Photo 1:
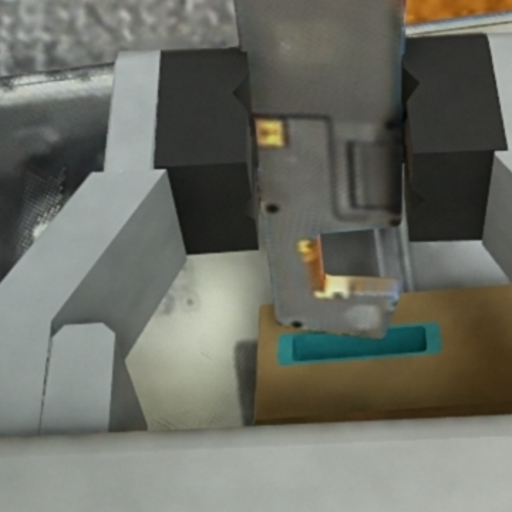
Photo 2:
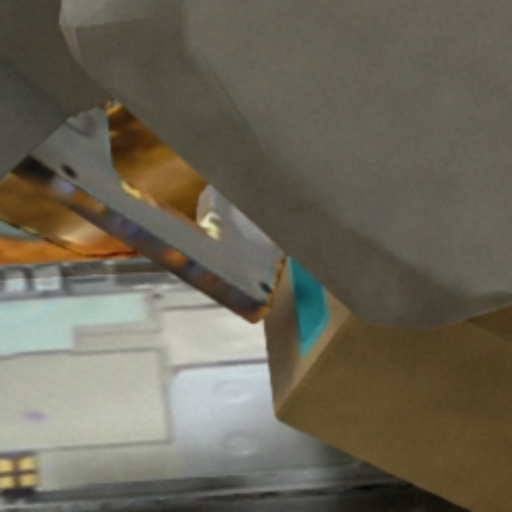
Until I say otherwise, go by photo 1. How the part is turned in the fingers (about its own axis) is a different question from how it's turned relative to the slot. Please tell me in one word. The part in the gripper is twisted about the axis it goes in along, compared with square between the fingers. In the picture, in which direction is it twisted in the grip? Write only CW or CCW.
CW
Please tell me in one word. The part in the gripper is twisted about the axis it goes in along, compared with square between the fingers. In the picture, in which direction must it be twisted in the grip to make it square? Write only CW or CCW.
CCW
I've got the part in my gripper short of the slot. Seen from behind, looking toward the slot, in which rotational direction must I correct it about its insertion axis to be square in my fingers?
Counter-clockwise
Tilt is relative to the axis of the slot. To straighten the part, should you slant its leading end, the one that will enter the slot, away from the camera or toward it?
toward
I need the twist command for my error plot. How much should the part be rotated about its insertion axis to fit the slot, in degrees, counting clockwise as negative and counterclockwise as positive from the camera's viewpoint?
5°
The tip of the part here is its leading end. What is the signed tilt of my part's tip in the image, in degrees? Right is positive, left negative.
-5°
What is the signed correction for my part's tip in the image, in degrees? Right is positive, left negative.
5°
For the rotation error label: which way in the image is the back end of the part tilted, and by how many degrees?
Right, 5°
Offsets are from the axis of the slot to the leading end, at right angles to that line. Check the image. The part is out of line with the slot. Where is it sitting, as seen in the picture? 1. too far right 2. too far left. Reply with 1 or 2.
2
